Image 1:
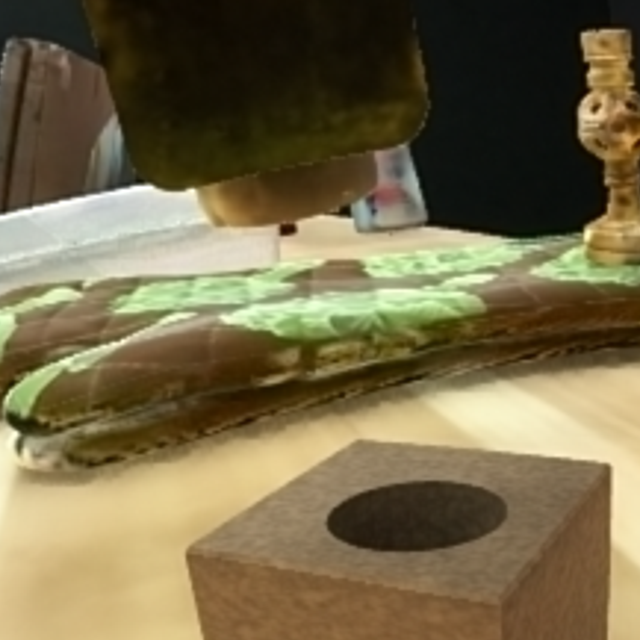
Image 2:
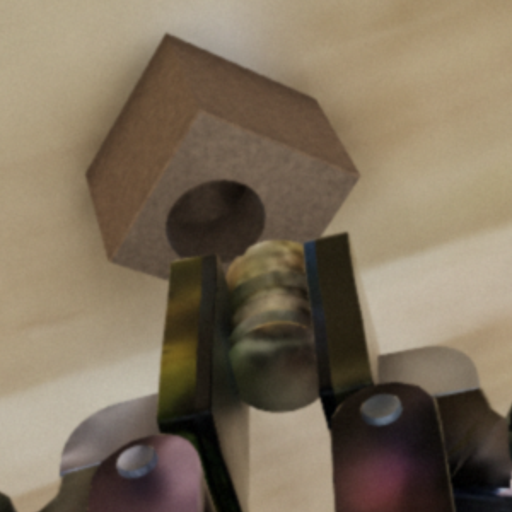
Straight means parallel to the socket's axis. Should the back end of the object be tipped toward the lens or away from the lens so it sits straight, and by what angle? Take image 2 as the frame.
Away from the lens, 8°

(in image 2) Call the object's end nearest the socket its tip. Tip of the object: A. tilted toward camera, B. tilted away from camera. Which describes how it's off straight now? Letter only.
B

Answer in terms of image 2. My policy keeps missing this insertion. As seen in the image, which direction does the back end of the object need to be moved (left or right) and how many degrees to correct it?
Right, 11 degrees

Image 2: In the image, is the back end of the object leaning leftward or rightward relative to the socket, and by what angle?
Leftward, 11°

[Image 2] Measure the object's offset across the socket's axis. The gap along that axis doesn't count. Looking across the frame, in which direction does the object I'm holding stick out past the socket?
To the right.

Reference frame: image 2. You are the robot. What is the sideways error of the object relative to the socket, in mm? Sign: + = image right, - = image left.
+5 mm

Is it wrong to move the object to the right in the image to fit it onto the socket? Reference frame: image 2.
Yes

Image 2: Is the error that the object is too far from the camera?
No

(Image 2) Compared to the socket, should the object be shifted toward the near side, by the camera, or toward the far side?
Toward the far side, 6 mm.
